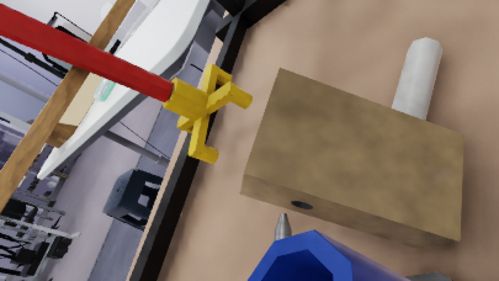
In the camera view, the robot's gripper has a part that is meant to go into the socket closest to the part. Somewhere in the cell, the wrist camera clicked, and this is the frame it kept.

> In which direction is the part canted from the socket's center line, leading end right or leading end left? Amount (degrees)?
14 degrees left
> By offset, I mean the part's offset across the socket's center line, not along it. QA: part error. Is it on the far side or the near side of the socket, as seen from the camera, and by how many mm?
Far side, 8.1 mm
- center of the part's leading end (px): (283, 213)
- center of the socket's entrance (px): (301, 205)
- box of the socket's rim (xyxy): [292, 201, 311, 208]
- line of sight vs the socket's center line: 74 degrees
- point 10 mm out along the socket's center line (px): (295, 229)
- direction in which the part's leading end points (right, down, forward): [0.01, -0.95, 0.32]
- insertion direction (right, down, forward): [0.24, -0.90, 0.37]
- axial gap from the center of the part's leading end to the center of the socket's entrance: 3.1 mm
